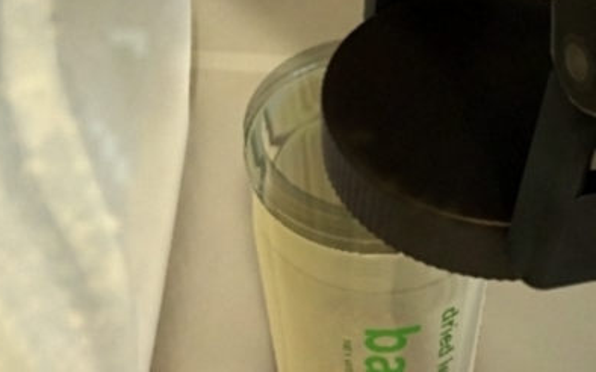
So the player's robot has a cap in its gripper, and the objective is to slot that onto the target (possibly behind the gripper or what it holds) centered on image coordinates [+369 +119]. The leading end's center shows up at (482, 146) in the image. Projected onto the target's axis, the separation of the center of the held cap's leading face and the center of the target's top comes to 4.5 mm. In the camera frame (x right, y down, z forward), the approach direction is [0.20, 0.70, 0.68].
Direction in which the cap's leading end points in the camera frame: [0.19, 0.71, 0.68]
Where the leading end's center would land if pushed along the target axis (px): (480, 163)
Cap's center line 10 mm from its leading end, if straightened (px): (487, 104)
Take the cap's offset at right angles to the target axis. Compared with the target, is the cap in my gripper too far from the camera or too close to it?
It's too close to the camera.
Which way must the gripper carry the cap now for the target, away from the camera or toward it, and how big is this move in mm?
Away from the camera, 8.1 mm.
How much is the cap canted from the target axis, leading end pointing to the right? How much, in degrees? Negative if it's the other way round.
-1
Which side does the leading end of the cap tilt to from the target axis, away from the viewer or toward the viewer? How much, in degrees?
Toward, 1°
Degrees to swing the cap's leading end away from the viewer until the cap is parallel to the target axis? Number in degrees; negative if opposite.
1
